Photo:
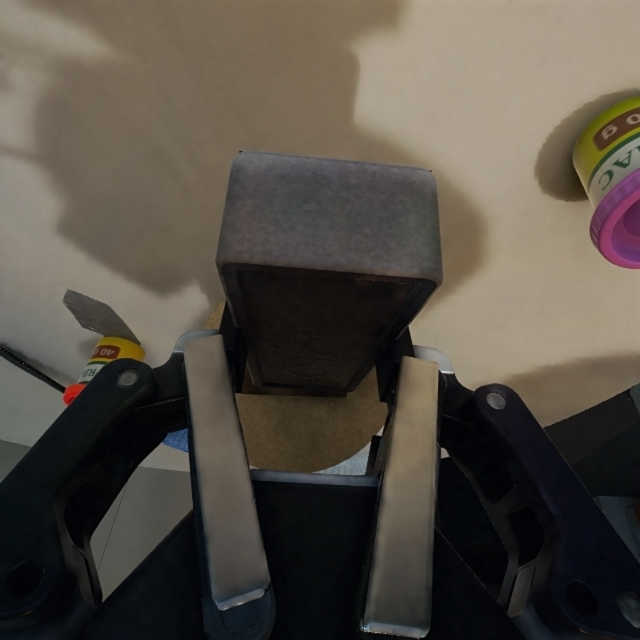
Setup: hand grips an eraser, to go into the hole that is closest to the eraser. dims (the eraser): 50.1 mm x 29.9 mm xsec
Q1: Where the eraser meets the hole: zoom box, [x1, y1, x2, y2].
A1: [20, 130, 380, 490]
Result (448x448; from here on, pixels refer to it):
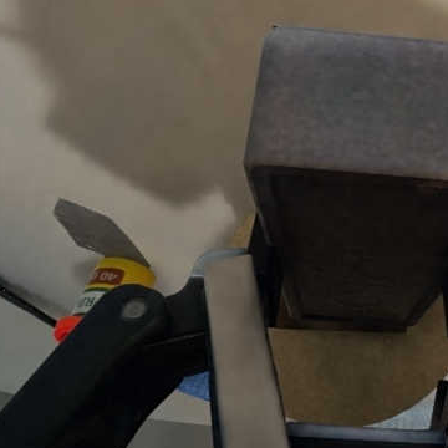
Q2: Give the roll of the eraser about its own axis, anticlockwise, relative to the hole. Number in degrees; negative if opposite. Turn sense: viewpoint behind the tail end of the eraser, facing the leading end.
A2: 0
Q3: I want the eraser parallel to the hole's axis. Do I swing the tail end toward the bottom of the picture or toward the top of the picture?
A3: Down
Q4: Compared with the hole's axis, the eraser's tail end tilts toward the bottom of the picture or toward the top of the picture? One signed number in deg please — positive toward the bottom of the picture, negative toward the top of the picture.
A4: -4
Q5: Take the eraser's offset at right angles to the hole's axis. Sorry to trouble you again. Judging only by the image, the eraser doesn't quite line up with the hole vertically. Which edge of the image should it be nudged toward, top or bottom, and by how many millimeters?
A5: Top, 1.2 mm
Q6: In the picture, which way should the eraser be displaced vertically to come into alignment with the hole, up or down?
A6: Up
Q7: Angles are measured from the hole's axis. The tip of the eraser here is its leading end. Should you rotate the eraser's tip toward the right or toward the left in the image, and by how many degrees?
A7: Toward the right, 10°
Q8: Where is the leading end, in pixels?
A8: (355, 288)
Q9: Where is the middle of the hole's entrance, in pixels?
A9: (341, 288)
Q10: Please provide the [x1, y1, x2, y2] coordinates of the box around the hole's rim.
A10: [272, 246, 409, 333]
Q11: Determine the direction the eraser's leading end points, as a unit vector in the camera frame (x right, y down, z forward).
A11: [-0.09, 0.36, 0.93]
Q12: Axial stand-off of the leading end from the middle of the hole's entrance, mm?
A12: Unclear when looking along the axis: about 0 to 20 mm. A side view would settle it.
